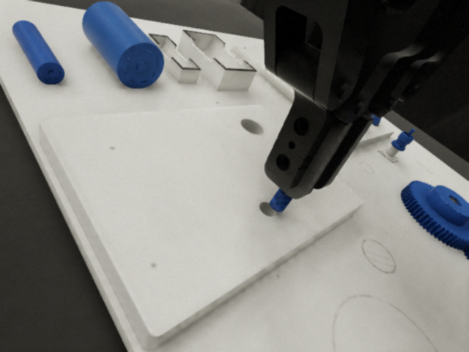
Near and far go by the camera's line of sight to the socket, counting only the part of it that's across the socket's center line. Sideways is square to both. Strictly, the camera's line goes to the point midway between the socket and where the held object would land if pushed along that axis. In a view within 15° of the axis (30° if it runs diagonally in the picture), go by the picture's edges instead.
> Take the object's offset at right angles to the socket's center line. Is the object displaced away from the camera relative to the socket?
Yes
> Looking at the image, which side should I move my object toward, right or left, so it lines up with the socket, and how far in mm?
Left, 2.6 mm
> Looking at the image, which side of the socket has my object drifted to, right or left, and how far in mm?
Right, 2.6 mm
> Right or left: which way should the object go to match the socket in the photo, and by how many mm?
Left, 2.6 mm
